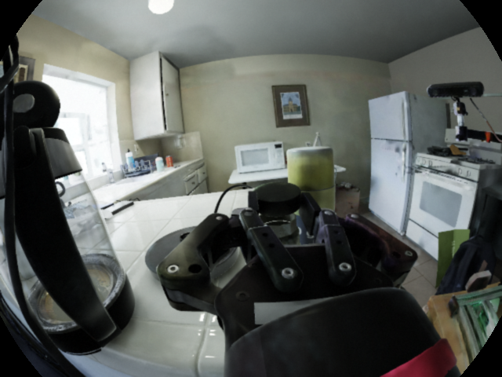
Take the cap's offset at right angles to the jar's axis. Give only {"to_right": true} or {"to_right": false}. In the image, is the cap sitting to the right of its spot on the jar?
{"to_right": true}

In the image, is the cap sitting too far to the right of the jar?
Yes

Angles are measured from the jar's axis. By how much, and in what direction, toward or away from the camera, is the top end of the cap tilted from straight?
9° toward the camera

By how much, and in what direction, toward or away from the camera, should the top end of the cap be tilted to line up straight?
9° away from the camera
